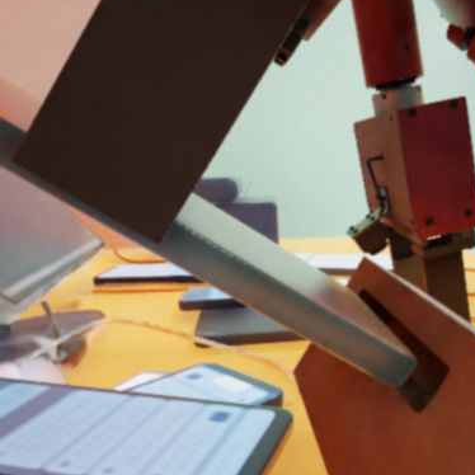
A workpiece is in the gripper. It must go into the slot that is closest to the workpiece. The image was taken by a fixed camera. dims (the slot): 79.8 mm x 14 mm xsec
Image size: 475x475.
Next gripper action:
It's lined up and straight, so guide it straight in.
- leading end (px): (377, 333)
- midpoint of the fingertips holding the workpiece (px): (130, 184)
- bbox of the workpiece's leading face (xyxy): [345, 294, 424, 392]
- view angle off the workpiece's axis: 66.3°
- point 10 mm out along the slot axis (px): (358, 323)
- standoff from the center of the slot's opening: 3 mm
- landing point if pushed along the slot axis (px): (384, 338)
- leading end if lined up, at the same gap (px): (377, 333)
